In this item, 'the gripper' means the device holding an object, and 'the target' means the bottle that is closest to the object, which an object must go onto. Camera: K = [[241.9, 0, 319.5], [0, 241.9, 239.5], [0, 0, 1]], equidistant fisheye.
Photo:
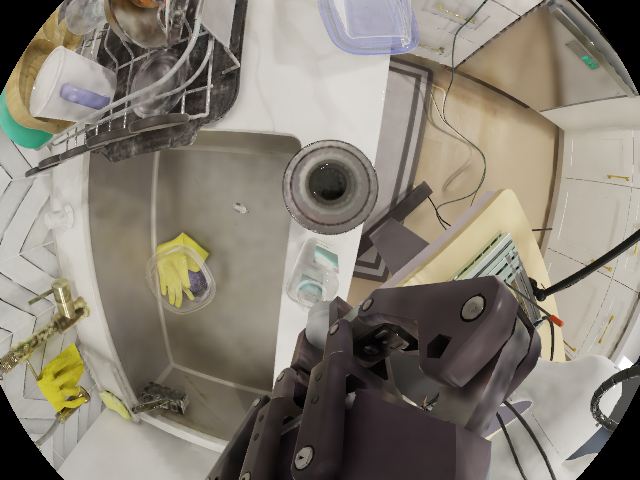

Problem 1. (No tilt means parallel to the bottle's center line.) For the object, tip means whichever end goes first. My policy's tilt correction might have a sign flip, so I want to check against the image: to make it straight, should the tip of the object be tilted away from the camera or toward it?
The tip should be tilted toward the camera.
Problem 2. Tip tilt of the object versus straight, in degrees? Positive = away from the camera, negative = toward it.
+4°
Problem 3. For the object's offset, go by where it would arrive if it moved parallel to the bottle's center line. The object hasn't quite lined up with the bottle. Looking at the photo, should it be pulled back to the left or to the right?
It should be pulled back to the left.
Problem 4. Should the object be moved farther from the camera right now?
Yes
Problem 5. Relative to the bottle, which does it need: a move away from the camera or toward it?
away
